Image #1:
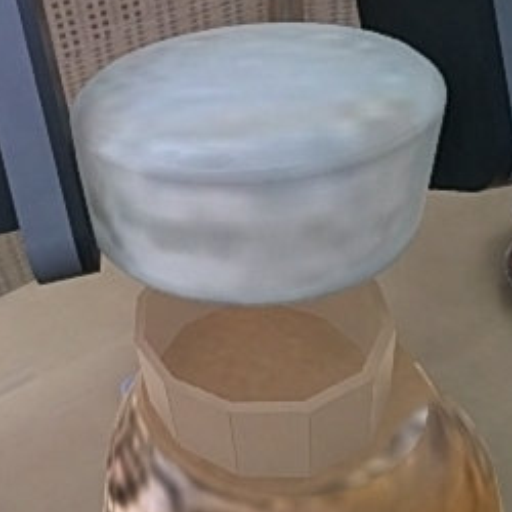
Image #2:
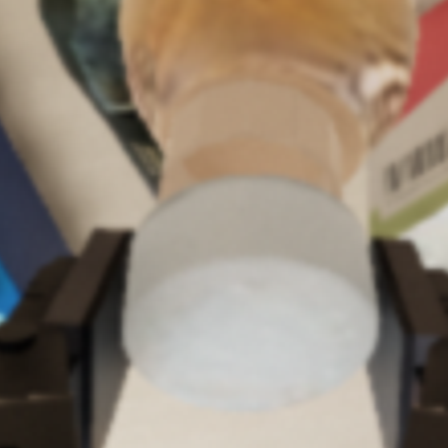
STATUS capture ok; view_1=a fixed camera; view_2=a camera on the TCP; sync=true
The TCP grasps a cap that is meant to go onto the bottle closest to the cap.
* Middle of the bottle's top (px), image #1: (253, 309)
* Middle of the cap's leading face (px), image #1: (239, 203)
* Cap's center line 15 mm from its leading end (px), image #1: (239, 92)
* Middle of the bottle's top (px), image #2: (250, 199)
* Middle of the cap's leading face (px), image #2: (248, 254)
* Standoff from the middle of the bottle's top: 15.3 mm
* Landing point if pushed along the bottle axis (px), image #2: (254, 185)
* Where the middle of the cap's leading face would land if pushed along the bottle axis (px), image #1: (249, 291)
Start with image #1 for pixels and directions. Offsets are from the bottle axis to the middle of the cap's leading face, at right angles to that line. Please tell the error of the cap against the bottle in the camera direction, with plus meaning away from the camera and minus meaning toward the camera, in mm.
+3.6 mm
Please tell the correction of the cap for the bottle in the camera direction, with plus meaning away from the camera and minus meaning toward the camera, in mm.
-3.6 mm
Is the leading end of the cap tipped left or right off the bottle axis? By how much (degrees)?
Left, 5°
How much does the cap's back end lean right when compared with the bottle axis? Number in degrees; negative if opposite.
5
